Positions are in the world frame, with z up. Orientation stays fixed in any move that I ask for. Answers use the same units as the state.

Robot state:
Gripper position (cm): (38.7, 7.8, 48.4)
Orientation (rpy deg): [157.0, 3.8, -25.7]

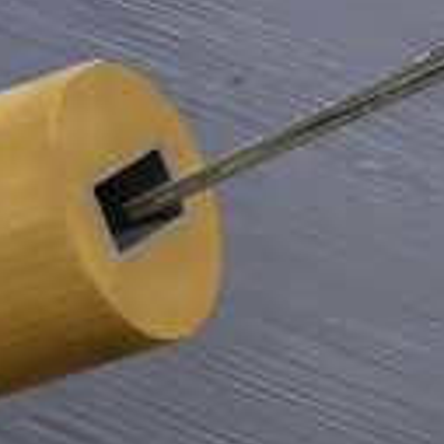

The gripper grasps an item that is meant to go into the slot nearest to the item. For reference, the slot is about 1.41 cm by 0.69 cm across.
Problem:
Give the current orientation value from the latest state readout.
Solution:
[157.0, 3.8, -25.7]

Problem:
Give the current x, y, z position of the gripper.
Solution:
(38.7, 7.8, 48.4)
